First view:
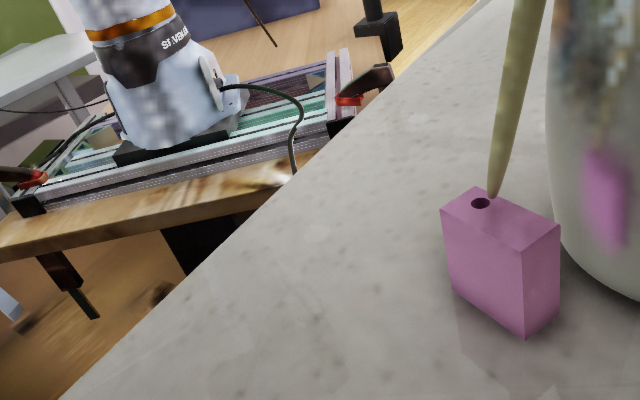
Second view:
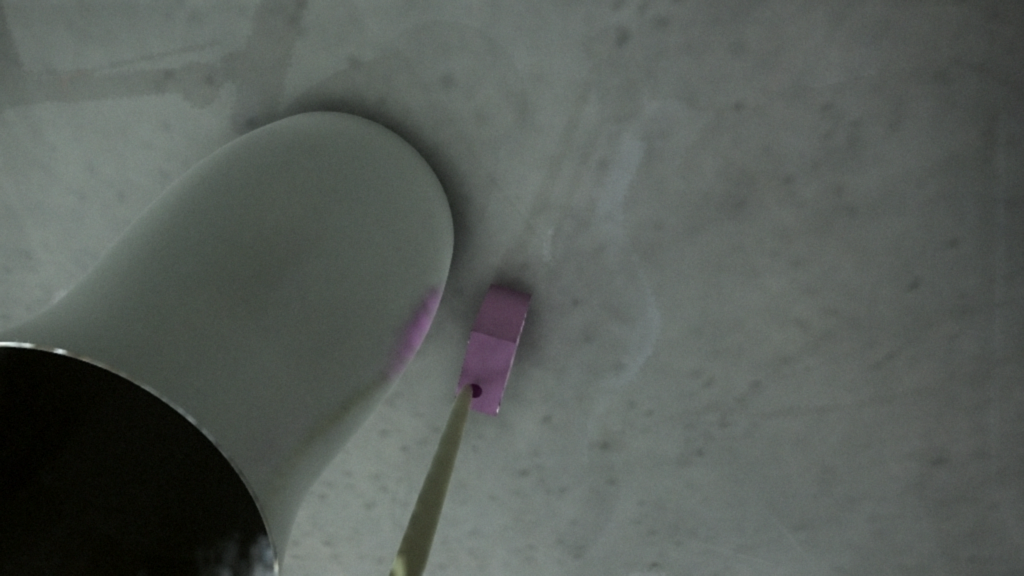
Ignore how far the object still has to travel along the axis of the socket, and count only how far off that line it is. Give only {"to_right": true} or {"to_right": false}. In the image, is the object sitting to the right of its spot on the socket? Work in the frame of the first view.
{"to_right": true}
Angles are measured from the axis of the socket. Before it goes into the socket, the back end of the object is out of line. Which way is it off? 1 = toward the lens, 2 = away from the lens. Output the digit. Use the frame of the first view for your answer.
1
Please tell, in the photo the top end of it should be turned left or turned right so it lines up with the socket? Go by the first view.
left
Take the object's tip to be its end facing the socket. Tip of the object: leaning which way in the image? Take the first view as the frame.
Left
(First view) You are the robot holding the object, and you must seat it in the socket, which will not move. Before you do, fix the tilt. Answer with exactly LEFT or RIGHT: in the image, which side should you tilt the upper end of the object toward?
LEFT
